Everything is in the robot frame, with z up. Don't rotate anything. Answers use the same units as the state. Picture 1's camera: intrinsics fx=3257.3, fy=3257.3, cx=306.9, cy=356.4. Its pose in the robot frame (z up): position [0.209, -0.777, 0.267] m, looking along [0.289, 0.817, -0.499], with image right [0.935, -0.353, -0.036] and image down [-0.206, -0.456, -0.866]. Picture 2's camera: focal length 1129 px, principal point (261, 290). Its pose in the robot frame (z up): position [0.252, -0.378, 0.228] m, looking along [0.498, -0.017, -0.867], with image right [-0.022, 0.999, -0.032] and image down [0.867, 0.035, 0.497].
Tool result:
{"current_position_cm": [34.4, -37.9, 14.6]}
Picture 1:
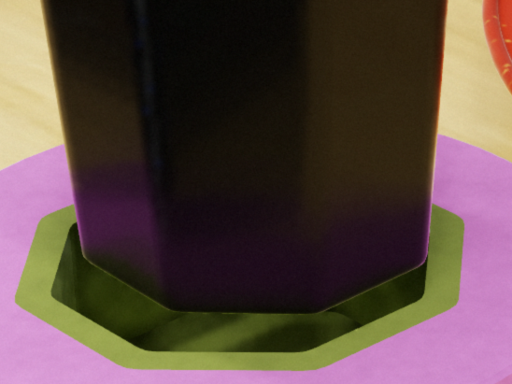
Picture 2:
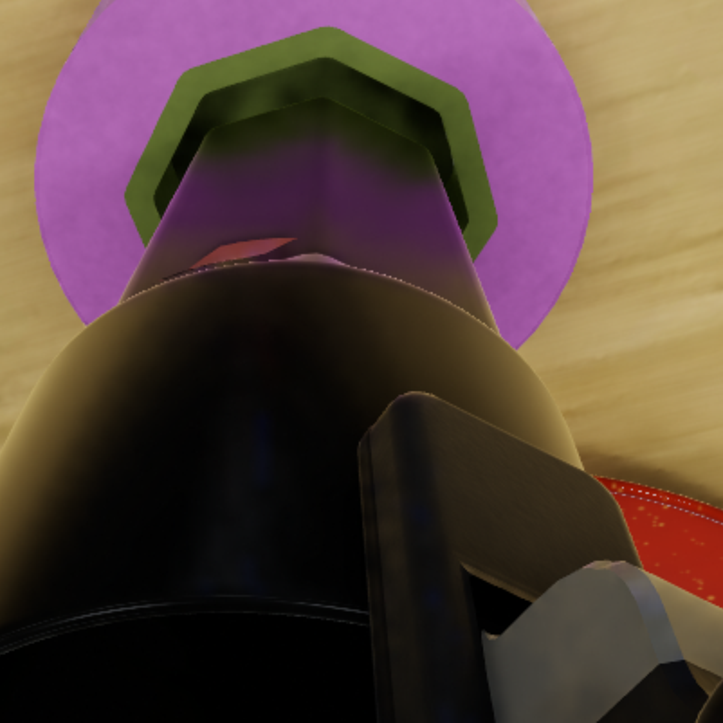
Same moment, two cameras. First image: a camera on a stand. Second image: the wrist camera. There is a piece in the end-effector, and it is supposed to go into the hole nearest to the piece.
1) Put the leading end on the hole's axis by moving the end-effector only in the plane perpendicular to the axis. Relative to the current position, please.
[-0.3, 0.0, 0.0]
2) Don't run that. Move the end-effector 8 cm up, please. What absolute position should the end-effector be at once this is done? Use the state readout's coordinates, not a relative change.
[34.4, -37.9, 22.6]
